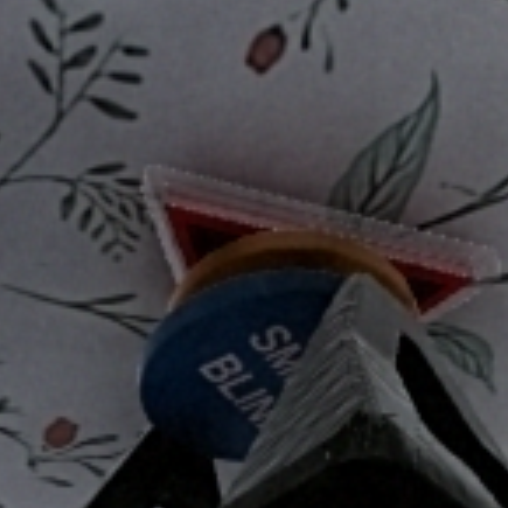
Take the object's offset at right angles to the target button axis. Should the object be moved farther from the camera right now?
Yes
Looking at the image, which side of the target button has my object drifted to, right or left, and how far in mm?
Left, 3.7 mm
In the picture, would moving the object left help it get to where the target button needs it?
No
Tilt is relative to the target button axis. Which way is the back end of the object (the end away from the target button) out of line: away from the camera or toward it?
Away from the camera
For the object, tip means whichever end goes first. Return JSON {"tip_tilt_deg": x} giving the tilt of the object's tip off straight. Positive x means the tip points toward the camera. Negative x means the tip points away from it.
{"tip_tilt_deg": 8}
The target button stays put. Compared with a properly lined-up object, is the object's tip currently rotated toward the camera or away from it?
The tip is rotated 8° toward the camera.
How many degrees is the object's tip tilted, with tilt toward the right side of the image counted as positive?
-8°
